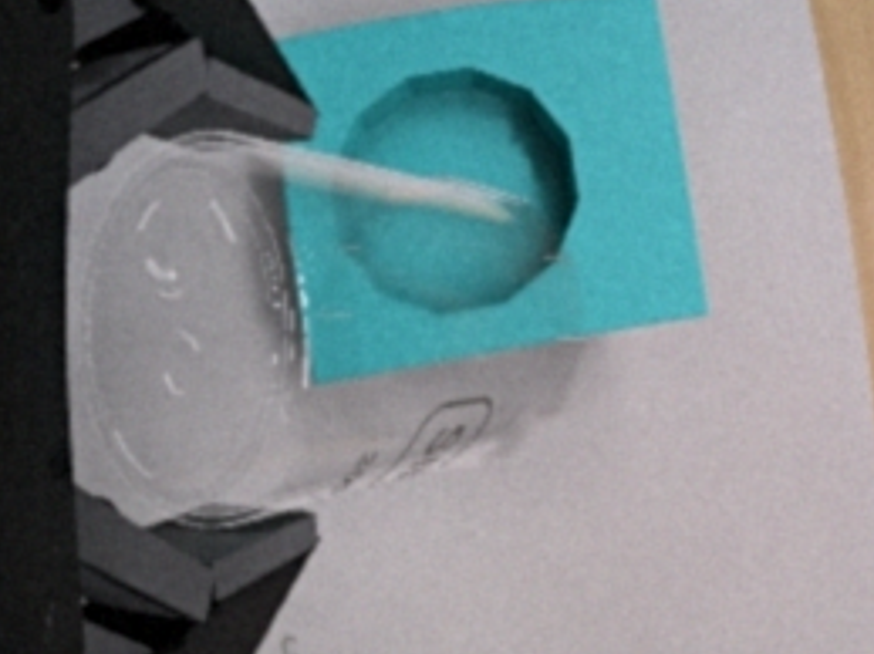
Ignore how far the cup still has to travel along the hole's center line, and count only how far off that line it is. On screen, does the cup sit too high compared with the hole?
No

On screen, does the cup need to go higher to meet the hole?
Yes

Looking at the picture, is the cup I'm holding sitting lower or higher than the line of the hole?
lower

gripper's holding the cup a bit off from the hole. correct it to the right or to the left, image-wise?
to the left

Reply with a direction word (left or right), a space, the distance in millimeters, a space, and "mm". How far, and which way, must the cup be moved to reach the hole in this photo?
left 4 mm

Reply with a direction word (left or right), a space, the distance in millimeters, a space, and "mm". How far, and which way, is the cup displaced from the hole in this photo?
right 4 mm

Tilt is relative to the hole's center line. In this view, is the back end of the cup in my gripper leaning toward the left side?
Yes
